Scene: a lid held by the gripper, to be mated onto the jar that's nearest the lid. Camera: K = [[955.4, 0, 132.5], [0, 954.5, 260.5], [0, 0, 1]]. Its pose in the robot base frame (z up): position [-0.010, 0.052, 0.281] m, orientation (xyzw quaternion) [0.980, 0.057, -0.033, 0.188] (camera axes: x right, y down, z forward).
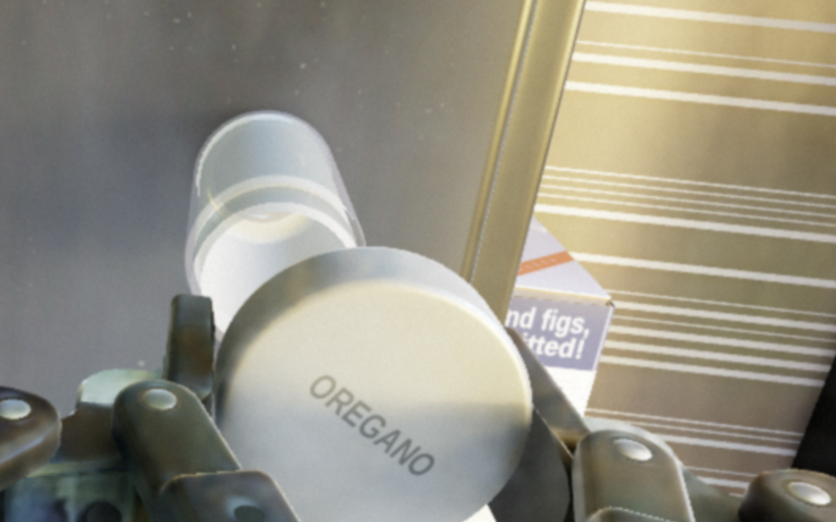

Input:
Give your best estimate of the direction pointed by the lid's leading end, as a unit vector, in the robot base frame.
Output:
[-0.02, 0.00, -1.00]
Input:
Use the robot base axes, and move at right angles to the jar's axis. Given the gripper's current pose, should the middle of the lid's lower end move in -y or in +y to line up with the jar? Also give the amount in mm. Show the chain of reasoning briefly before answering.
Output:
Move right ≈ -10.9 mm, along [0.94, 0.34, 0.00]
Move away from the camera ≈ 11.2 mm, along [0.34, -0.94, 0.00]
y: -10.9 × 0.34 + 11.2 × -0.94 = -14.2 mm
So: 14.2 mm -y
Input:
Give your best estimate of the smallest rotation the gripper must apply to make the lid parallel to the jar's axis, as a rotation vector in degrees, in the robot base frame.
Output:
[0, -1, 0]
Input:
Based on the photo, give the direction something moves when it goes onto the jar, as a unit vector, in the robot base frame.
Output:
[0.00, 0.00, -1.00]
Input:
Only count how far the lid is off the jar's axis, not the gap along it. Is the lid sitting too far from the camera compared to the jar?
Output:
No
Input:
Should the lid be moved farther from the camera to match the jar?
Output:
Yes
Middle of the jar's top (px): (275, 265)
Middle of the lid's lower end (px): (357, 379)
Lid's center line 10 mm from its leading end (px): (368, 412)
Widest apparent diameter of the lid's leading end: 293 px
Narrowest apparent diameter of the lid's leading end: 252 px
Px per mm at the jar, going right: 4.2
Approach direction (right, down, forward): [0.09, -0.36, 0.93]
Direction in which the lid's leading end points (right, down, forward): [0.06, -0.37, 0.93]
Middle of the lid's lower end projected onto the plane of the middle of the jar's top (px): (312, 213)
